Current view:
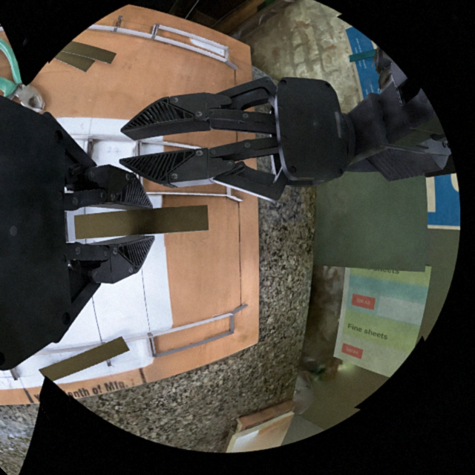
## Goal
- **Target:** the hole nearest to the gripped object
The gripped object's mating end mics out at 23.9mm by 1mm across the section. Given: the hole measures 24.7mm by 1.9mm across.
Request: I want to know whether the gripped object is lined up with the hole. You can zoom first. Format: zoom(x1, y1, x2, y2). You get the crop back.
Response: zoom(50, 180, 160, 290)
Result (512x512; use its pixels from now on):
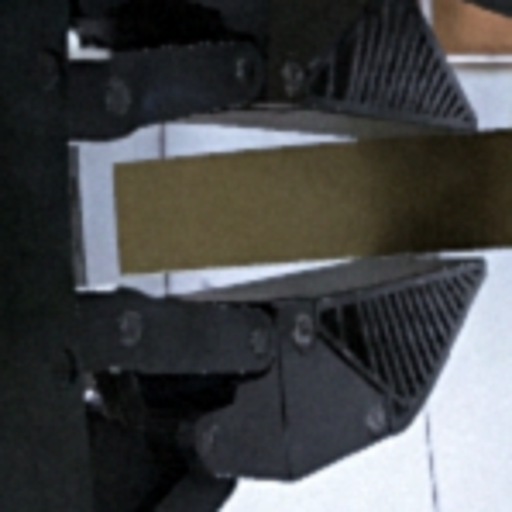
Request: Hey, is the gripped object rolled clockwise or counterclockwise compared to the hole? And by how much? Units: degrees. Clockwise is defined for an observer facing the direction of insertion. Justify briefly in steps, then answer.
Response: Across its leading end, its midline runs from (112, 163) to (120, 277)
Matched to the hole, that would run from (112, 163) to (120, 277)
So it's rolled about 0°
Answer: 0°
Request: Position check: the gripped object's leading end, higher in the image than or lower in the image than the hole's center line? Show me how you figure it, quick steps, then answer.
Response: Leading end at (115, 220), hole at (77, 234)
Gap along the axis ≈ 13.7 mm
Pushed straight in, it lands at (63, 225)
Its miss has a component of 9.9 px up in the image
Scale that way ≈ 4.7 px/mm
Offset = 9.9 / 4.7 = 2.1 mm
Answer: higher
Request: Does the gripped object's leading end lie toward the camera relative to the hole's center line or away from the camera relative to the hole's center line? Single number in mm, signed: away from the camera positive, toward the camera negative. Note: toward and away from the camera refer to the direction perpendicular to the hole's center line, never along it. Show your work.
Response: Leading end at (115, 220), hole at (77, 234)
Gap along the axis ≈ 13.7 mm
Pushed straight in, it lands at (63, 225)
Its miss has a component of 12.6 px toward the camera
Scale that way ≈ 2.1 px/mm
Offset = 12.6 / 2.1 = 6.0 mm
Answer: -6.0
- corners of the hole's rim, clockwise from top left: (71, 176), (75, 176), (83, 290), (80, 291)
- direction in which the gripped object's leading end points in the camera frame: [-0.98, 0.07, -0.21]
